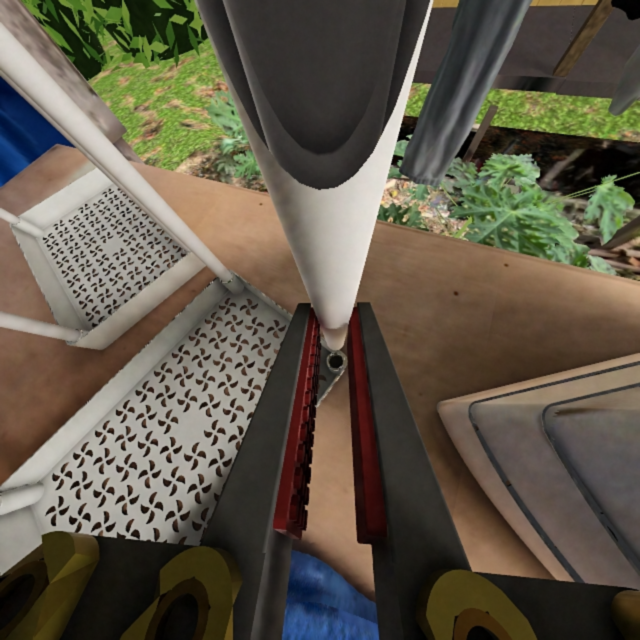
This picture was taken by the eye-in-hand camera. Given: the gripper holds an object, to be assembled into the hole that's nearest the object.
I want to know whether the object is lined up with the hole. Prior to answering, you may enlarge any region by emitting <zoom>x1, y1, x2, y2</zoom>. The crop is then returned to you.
<zoom>300, 300, 400, 400</zoom>
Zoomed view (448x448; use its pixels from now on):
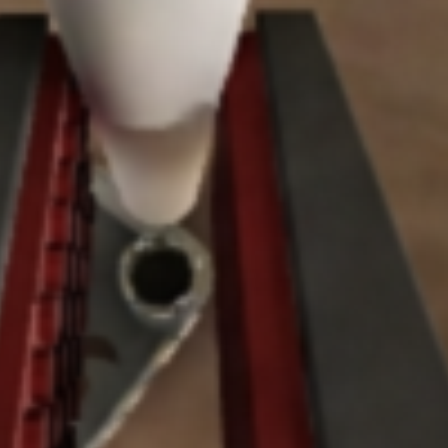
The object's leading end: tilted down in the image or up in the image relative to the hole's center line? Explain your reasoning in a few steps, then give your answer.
Leading end at (158, 187)
50 mm back along its center line: (154, 124)
If it were straight, that would be at (143, 73)
The difference has a component of 50.5 px down in the image
At about 8.76 px/mm, that's 50.5 / 8.76 = 5.8 mm
Its tail end leans asin(5.8 / 50) = 7° that way, so its leading end points up in the image
Final answer: up
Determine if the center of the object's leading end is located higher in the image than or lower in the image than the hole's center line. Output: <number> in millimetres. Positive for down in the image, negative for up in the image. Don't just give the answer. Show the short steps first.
Leading end at (158, 187), hole at (160, 273)
Gap along the axis ≈ 34.3 mm
Pushed straight in, it lands at (164, 231)
Its miss has a component of 42.3 px up in the image
Scale that way ≈ 5.13 px/mm
Offset = 42.3 / 5.13 = 8.2 mm
Final answer: -8.2
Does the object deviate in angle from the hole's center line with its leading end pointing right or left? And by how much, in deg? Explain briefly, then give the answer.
Leading end at (158, 187)
50 mm back along its center line: (154, 124)
If it were straight, that would be at (143, 73)
The difference has a component of 10.0 px right
At about 9.34 px/mm, that's 10.0 / 9.34 = 1.1 mm
Its tail end leans asin(1.1 / 50) = 1° that way, so its leading end points left
Final answer: left, 1°
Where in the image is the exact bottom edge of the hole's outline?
(161, 306)
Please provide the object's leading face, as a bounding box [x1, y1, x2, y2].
[120, 150, 196, 225]
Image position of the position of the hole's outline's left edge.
(128, 274)
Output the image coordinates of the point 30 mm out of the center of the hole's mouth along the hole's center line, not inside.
(154, 244)
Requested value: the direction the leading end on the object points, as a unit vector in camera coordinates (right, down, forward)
[0.08, 0.24, 0.97]
